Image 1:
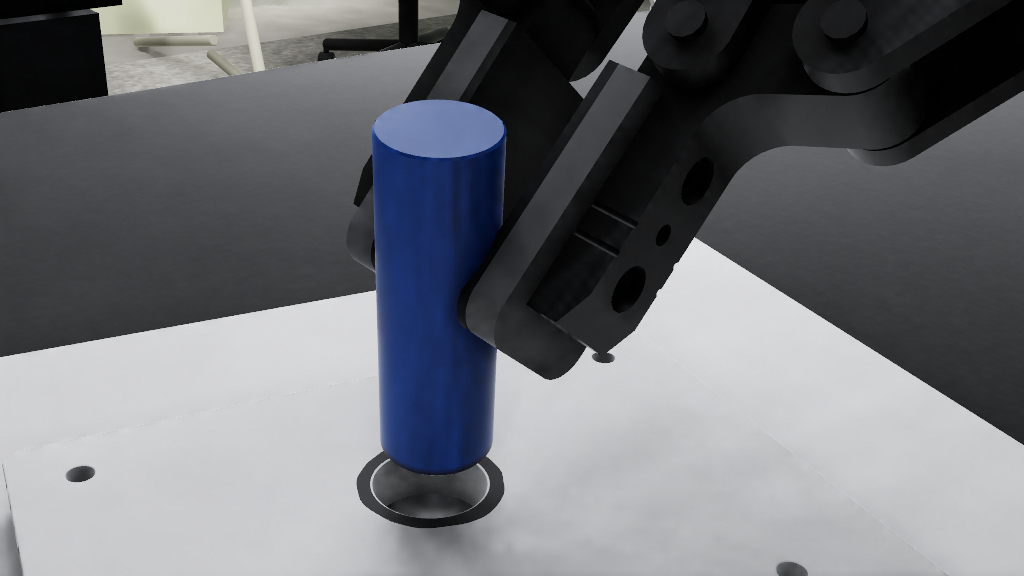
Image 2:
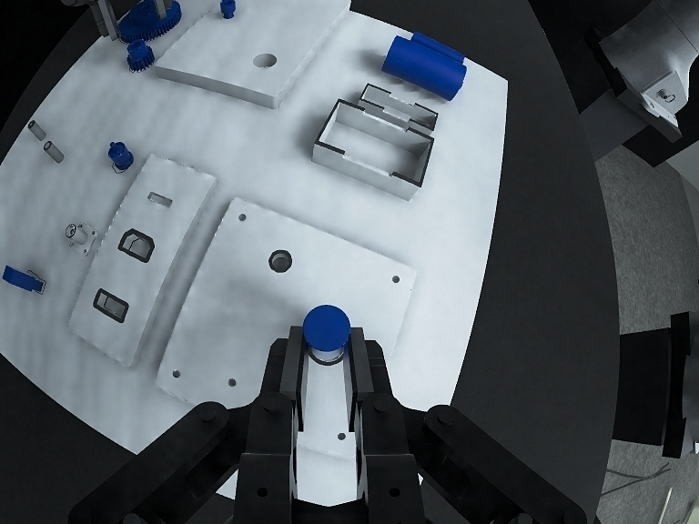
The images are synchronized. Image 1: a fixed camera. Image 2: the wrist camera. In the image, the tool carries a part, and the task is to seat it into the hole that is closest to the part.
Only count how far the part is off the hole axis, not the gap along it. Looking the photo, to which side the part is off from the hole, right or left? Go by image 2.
Left
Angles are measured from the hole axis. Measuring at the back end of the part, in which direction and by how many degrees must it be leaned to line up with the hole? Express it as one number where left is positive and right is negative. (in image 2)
-6°
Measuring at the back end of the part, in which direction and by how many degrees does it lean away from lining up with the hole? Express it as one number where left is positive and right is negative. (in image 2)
+6°
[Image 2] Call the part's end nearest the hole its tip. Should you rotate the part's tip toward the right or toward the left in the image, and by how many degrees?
Toward the left, 6°
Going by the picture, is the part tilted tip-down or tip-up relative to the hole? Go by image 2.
tip-down
